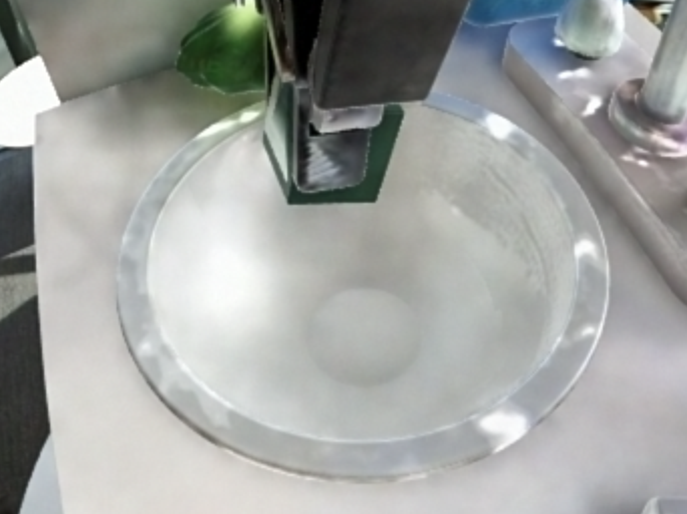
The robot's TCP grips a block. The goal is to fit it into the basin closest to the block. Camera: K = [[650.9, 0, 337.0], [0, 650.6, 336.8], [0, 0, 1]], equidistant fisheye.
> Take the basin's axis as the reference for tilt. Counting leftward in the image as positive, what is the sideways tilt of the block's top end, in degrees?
-15°
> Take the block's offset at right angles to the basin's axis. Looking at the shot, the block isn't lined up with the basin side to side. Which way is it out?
Left
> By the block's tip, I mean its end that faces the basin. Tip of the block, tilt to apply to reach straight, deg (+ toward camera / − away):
-10°
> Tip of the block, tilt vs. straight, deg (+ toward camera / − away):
10°
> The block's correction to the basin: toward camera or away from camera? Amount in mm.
Toward camera, 23.0 mm.
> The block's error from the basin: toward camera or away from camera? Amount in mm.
Away from camera, 23.0 mm.
